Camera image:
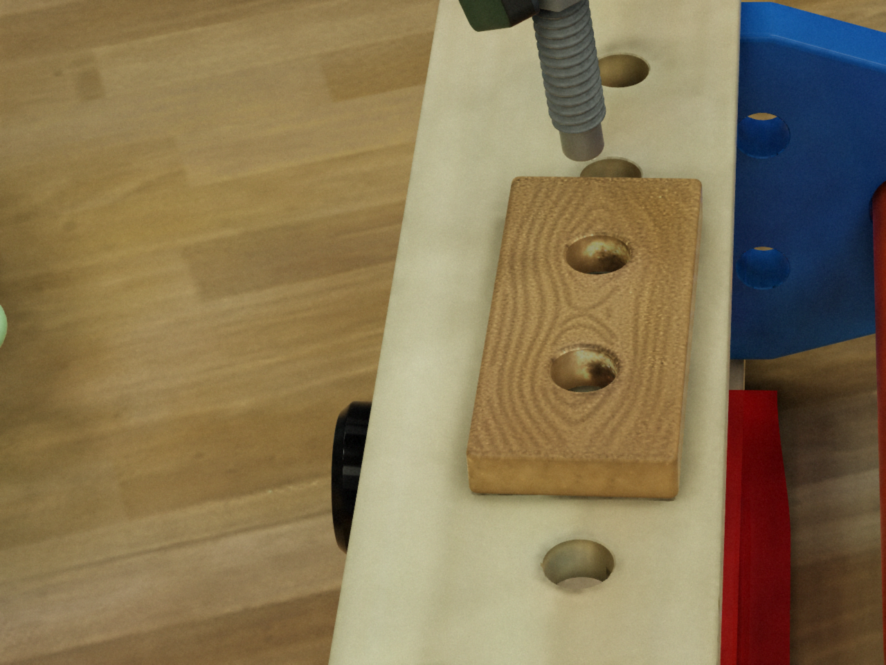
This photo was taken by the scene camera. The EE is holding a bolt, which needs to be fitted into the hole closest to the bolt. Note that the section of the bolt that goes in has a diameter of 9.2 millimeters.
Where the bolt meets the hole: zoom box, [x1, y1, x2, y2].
[380, 0, 740, 360]
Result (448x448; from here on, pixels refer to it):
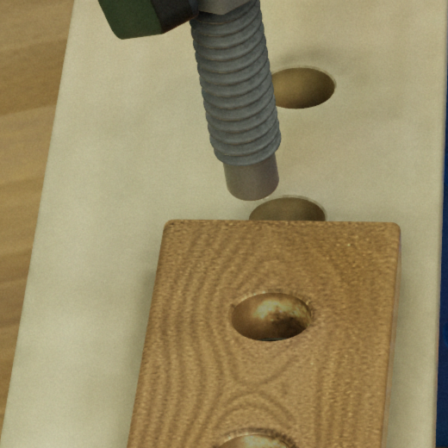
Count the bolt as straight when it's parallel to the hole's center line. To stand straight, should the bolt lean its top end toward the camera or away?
away
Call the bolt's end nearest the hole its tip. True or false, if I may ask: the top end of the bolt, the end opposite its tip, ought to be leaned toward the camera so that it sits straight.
False
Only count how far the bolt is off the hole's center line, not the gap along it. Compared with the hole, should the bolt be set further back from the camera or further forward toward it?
Further forward
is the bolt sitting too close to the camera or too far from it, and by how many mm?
too far from the camera, 1 mm
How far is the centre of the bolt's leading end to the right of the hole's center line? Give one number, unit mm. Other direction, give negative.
-2
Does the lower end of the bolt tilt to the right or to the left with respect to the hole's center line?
Right
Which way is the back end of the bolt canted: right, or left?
It's canted left.
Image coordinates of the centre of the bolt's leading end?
x=253, y=185
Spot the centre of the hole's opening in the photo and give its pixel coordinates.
x=271, y=314
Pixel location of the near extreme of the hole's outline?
x=272, y=339
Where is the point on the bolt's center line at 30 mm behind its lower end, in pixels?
x=229, y=39
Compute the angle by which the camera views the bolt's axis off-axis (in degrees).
49°
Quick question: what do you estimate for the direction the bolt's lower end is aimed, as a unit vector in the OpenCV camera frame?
[0.16, 0.71, 0.69]
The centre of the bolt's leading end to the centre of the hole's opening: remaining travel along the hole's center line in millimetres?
26 mm
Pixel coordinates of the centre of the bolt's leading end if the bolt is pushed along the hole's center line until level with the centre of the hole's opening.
x=259, y=311
